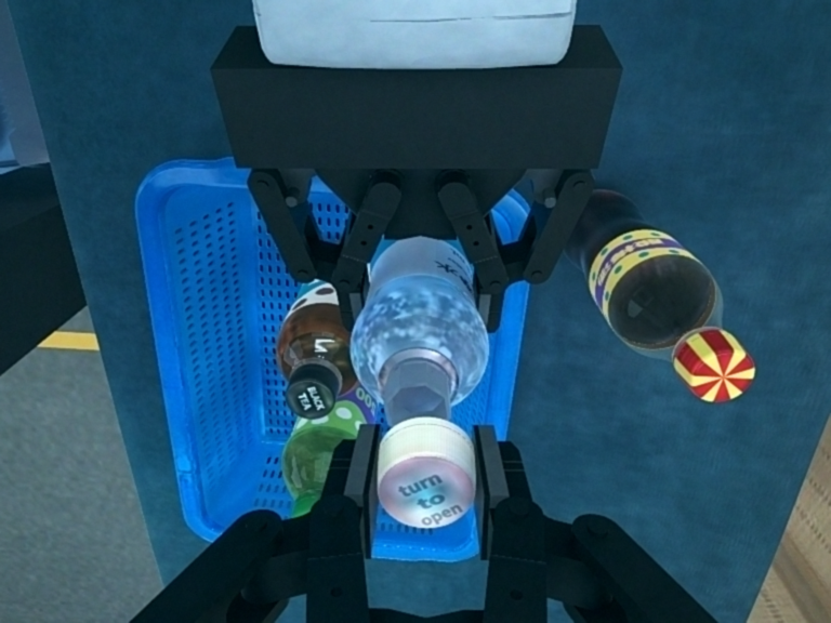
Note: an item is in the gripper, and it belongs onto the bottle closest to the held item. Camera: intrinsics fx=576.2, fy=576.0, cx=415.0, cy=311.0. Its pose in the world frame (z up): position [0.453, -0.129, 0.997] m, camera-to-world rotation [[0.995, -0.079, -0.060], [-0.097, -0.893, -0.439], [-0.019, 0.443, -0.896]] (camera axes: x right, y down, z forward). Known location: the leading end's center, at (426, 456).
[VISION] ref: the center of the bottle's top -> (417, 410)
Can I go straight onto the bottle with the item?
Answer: Not yet. Move the item 3.3 mm left and 3.5 mm away from the camera. Then slide it straight on.
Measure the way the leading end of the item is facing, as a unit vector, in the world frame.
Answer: [0.00, 0.00, -1.00]
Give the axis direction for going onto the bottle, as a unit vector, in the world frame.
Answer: [0.00, 0.00, -1.00]
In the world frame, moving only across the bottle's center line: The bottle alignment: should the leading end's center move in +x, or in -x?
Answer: -x
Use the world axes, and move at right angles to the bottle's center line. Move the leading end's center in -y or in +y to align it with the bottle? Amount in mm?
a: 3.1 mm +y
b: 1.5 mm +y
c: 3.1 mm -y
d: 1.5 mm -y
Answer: c
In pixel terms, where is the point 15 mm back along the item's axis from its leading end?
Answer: (426, 489)
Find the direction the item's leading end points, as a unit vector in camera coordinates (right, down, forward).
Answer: [0.02, -0.44, 0.90]
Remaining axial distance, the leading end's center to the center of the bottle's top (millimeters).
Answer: 29.1 mm
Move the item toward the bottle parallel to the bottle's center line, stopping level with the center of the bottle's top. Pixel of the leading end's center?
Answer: (426, 403)
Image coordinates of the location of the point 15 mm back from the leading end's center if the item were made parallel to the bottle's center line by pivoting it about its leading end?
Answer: (426, 489)
